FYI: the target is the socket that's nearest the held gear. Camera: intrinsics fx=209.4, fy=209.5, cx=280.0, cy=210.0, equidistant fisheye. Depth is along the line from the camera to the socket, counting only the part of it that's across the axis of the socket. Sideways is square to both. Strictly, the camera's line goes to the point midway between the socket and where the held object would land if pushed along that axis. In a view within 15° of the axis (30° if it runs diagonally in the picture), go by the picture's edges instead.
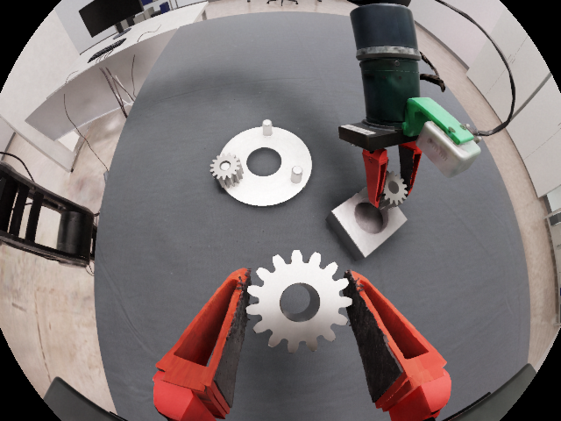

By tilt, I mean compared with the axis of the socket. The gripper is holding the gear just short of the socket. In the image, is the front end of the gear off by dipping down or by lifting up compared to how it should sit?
up
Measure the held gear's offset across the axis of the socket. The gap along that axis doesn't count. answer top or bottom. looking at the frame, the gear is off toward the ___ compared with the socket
top
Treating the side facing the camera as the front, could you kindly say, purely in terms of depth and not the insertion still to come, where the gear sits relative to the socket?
Behind it
